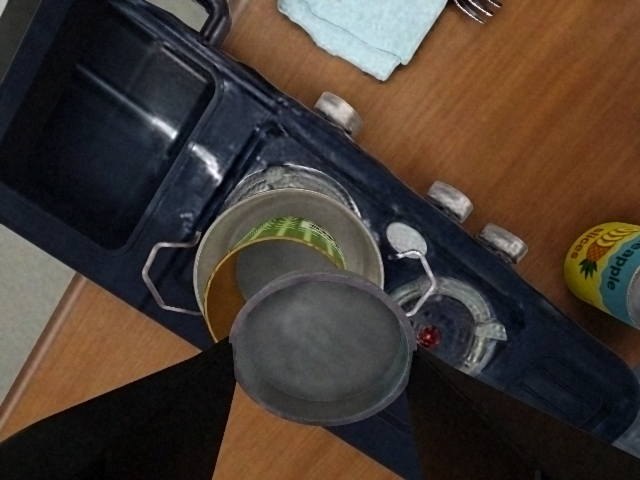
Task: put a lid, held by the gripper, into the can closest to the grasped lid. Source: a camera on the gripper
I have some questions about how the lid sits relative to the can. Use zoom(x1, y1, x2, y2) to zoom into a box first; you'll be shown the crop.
zoom(130, 80, 490, 440)
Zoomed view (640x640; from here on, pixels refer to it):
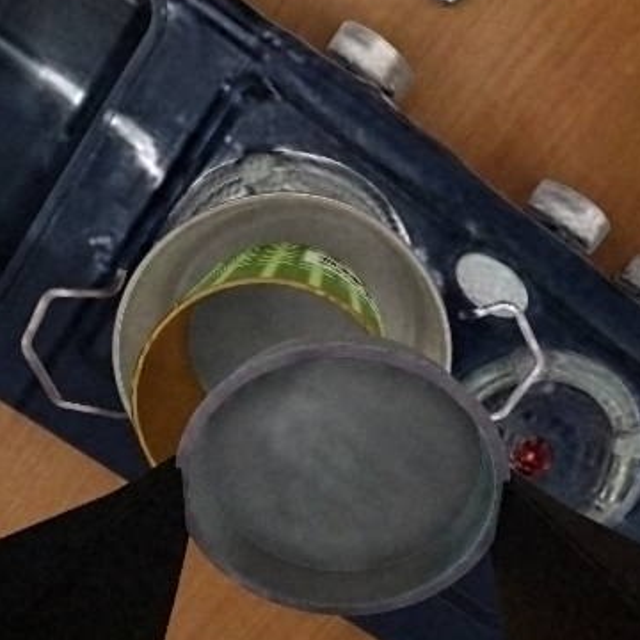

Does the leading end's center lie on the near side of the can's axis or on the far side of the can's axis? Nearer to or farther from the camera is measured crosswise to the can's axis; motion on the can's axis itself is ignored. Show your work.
Leading end at (341, 458), can at (266, 409)
Gap along the axis ≈ 15.2 mm
Pushed straight in, it lands at (341, 424)
Its miss has a component of 5.7 px to the far side
Scale that way ≈ 3.97 px/mm
Offset = 5.7 / 3.97 = 1.4 mm
So: far side

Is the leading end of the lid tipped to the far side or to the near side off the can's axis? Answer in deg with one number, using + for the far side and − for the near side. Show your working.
If it were straight, the lid would be seen about 30° from end-on
It's seen about 38° from end-on
Its rear end leans 38 - 30 = 8° to the far side, so its leading end points to the near side
So: -8
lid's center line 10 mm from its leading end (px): (340, 491)
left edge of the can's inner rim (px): (136, 392)
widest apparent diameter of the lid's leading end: 283 px
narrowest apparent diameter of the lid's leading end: 233 px
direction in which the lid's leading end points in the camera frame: [0.02, -0.36, 0.93]
